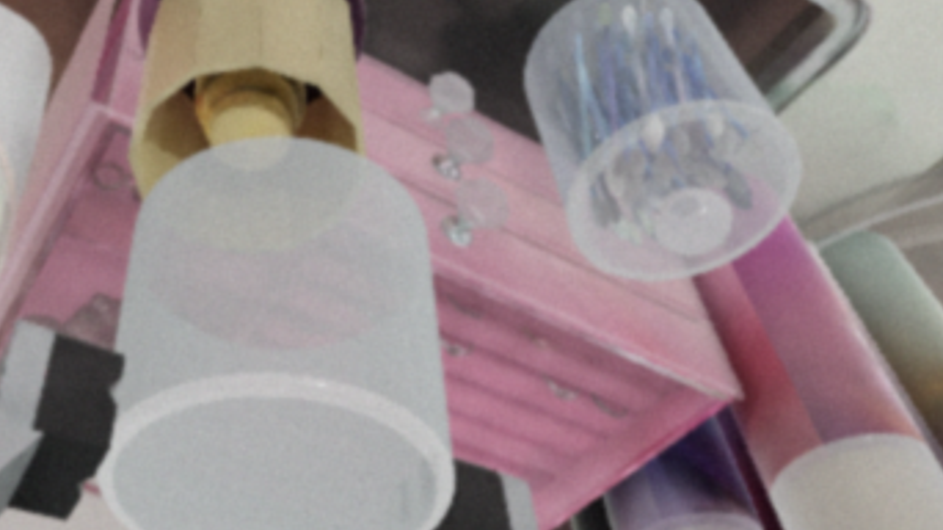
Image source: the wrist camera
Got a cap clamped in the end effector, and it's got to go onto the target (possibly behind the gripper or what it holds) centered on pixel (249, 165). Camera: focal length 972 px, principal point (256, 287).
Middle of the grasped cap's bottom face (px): (280, 253)
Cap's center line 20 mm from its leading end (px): (276, 345)
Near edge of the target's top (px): (249, 58)
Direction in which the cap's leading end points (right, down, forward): [0.05, -0.72, 0.69]
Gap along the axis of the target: 20 mm
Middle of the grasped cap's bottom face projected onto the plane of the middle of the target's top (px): (279, 179)
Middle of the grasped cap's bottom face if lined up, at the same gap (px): (247, 239)
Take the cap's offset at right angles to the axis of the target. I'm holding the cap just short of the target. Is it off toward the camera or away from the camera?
It's off away from the camera.
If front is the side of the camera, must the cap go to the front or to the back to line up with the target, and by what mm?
To the front, 3 mm.
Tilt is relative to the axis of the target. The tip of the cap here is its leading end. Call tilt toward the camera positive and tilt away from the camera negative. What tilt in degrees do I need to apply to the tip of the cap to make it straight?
-3°
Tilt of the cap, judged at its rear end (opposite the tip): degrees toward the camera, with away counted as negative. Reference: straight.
-3°
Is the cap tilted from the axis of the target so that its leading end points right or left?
Right
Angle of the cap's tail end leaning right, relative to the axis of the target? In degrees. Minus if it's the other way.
-2
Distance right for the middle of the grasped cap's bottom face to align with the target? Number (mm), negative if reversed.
-5
